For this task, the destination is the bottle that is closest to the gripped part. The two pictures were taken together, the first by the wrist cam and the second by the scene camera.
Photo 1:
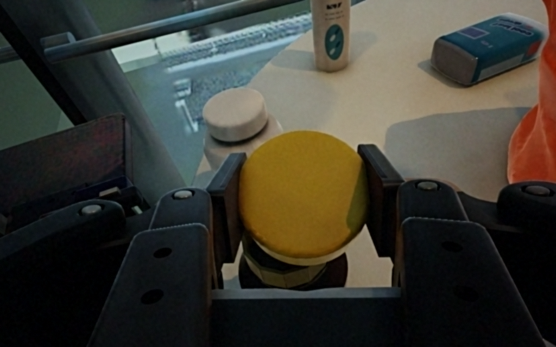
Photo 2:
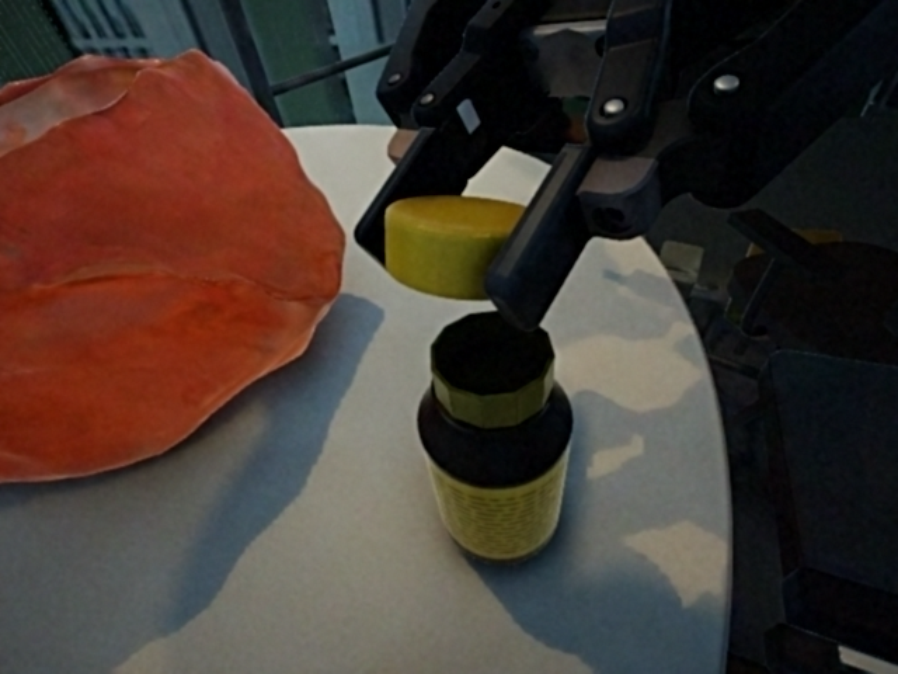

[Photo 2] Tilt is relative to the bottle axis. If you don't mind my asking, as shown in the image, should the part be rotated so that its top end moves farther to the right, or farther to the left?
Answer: Its top end should move 9° farther to the left.

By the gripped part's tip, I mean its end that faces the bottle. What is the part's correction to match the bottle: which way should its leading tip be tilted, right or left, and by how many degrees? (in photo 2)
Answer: Right, 9 degrees

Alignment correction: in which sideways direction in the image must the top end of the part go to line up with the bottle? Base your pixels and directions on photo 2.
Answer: Left

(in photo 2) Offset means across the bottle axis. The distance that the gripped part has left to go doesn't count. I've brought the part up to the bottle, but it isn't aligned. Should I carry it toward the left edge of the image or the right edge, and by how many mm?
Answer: The right edge, 5 mm

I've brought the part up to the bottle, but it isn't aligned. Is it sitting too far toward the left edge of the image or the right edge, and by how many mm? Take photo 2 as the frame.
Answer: The left edge, 5 mm

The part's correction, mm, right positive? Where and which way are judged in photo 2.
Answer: 5 mm

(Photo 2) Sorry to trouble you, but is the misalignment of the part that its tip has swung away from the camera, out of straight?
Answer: No

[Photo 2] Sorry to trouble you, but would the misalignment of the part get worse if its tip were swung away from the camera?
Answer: No

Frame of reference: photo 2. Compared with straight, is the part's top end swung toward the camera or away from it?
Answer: The top end is swung away from the camera.

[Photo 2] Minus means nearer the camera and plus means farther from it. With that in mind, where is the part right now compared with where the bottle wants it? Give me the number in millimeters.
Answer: +9 mm

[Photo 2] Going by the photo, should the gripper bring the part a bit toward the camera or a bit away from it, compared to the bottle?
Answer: A bit toward the camera, 9 mm.
